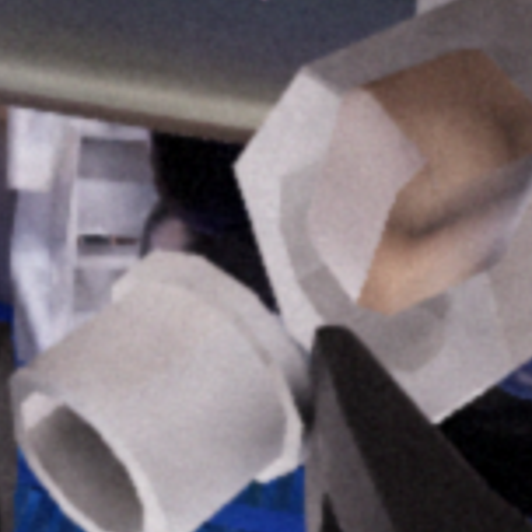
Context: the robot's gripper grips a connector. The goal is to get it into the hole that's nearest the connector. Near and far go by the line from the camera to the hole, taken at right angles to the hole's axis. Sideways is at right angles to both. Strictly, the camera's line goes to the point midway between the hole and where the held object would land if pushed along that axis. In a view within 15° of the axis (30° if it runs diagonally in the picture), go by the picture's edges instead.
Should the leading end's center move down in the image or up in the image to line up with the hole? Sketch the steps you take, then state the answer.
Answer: Leading end at (220, 361), hole at (358, 261)
Gap along the axis ≈ 18.3 mm
Pushed straight in, it lands at (367, 279)
Its miss has a component of 20.1 px down in the image
Scale that way ≈ 10.11 px/mm
Offset = 20.1 / 10.11 = 2.0 mm
Final answer: up
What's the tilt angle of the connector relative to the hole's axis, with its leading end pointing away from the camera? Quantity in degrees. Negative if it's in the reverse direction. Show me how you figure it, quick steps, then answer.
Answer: If it were straight, the connector would be seen about 64° from end-on
It's seen about 60° from end-on
Its back end leans 64 - 60 = 4° towards the camera, so its leading end points away from the camera
Final answer: 4
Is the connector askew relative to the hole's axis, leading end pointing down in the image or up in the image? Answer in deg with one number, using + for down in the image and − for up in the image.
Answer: -9
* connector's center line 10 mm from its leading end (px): (142, 422)
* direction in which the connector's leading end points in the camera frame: [0.70, -0.38, 0.61]
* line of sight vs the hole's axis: 57°
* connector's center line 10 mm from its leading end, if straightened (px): (130, 409)
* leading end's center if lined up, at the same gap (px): (210, 341)
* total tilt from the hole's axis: 10°
